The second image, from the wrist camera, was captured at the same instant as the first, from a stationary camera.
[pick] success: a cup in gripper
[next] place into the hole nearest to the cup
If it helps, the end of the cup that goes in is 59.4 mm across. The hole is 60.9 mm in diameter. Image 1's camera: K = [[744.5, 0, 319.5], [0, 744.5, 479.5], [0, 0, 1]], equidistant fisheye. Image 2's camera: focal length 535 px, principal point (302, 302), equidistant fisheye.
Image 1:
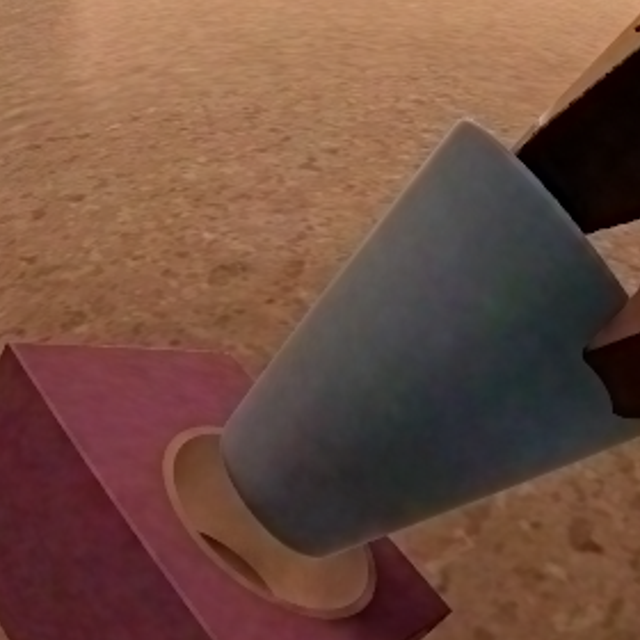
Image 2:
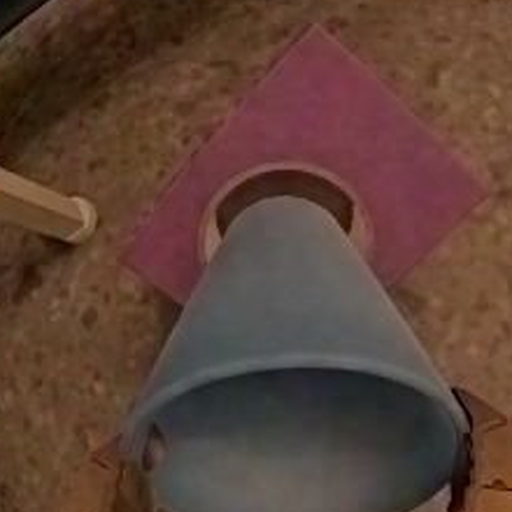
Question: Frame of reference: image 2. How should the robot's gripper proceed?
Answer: Tilt the cup's back end 13° nearer to the camera, pivoting on its leading end. Move the cup 1 mm to the right and 5 mm further from the camera. Then slide it straight in.
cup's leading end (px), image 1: (275, 491)
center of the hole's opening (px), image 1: (275, 515)
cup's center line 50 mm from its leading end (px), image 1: (432, 372)
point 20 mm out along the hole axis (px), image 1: (319, 462)
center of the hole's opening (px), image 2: (286, 248)
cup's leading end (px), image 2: (283, 244)
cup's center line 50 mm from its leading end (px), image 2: (288, 345)
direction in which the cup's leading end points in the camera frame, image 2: [-0.05, -0.67, 0.74]
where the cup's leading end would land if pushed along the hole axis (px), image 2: (283, 237)
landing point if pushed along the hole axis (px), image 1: (260, 509)
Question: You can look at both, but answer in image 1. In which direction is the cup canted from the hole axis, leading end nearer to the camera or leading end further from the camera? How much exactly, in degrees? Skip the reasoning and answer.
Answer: nearer, 5°
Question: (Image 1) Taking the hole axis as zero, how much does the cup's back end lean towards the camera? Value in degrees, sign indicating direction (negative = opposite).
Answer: -5
